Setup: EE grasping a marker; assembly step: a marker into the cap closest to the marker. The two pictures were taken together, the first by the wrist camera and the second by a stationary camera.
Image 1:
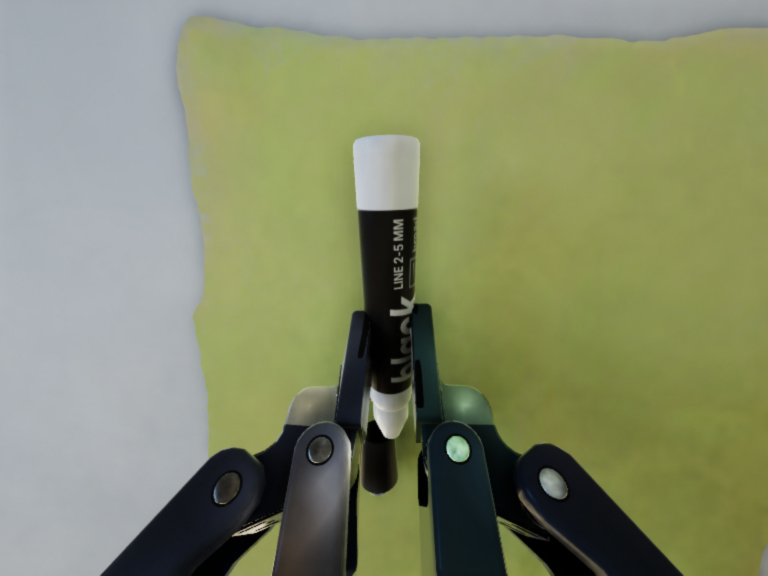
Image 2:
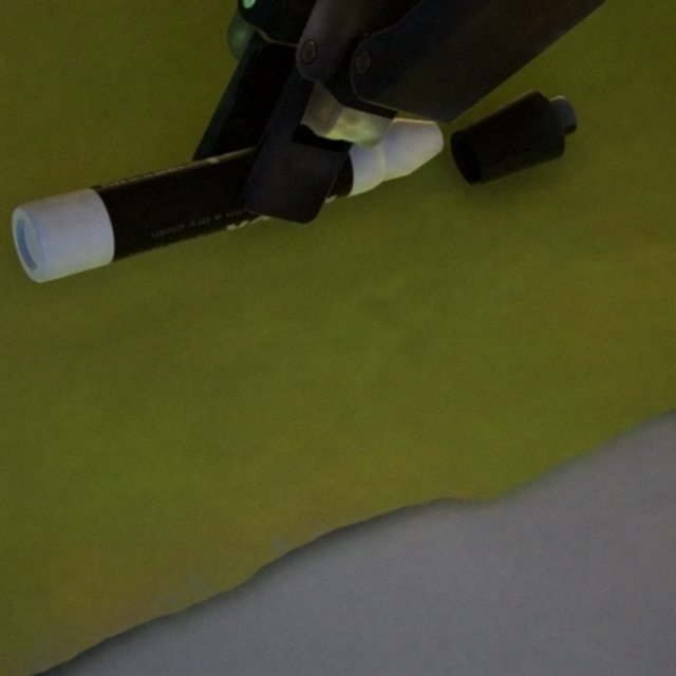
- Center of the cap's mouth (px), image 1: (377, 431)
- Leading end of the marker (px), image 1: (391, 430)
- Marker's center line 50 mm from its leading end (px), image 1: (389, 330)
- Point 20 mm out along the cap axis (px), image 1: (377, 391)
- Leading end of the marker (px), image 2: (434, 137)
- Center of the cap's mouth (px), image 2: (466, 159)
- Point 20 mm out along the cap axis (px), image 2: (398, 189)
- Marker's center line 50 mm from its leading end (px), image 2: (258, 183)
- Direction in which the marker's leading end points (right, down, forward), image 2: [0.87, -0.26, 0.42]
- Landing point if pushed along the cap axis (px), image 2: (452, 129)
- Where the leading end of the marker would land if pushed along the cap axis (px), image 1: (391, 440)

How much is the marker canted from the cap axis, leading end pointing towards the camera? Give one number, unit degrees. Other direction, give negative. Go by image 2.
-8

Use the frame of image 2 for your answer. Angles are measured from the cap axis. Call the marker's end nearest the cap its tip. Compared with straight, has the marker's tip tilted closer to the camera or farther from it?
Farther from the camera.

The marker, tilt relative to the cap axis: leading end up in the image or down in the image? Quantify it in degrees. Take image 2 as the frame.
Down, 8°

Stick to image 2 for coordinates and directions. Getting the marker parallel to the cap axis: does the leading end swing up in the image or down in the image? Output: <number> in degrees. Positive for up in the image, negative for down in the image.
8

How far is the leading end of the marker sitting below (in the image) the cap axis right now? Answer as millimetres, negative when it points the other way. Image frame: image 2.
-8.2
